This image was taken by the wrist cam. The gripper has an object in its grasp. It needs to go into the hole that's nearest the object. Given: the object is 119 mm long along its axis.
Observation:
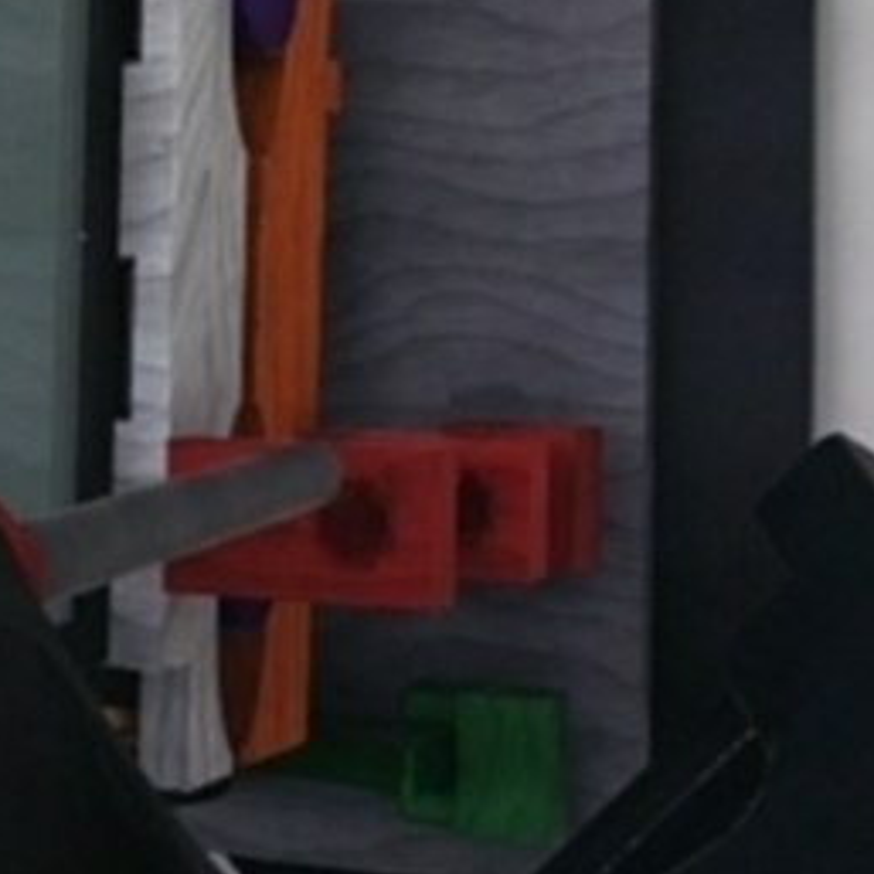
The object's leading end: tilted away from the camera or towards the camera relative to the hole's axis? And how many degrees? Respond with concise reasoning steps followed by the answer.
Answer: Leading end at (329, 467)
50 mm back along its center line: (140, 528)
If it were straight, that would be at (154, 488)
The difference has a component of 20.4 px away from the camera
At about 8.9 px/mm, that's 20.4 / 8.9 = 2.3 mm
Its rear end leans asin(2.3 / 50) = 3° that way, so its leading end points towards the camera
Answer: 3° towards

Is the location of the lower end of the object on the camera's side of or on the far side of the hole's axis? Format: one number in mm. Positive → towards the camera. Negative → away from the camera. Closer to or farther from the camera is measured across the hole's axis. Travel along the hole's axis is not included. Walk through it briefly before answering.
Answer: Leading end at (329, 467), hole at (351, 524)
Gap along the axis ≈ 12.1 mm
Pushed straight in, it lands at (363, 463)
Its miss has a component of 21.7 px towards the camera
Scale that way ≈ 7.37 px/mm
Offset = 21.7 / 7.37 = 2.9 mm
Answer: 2.9

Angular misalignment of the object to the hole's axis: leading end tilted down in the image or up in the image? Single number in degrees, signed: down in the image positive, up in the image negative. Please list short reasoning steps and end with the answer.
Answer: Leading end at (329, 467)
50 mm back along its center line: (140, 528)
If it were straight, that would be at (154, 488)
The difference has a component of 37.9 px down in the image
At about 9.98 px/mm, that's 37.9 / 9.98 = 3.8 mm
Its rear end leans asin(3.8 / 50) = 4° that way, so its leading end points up in the image
Answer: -4

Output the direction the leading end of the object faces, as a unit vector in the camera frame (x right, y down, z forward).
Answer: [0.39, 0.03, 0.92]

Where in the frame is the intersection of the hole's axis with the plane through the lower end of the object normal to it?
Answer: (316, 531)
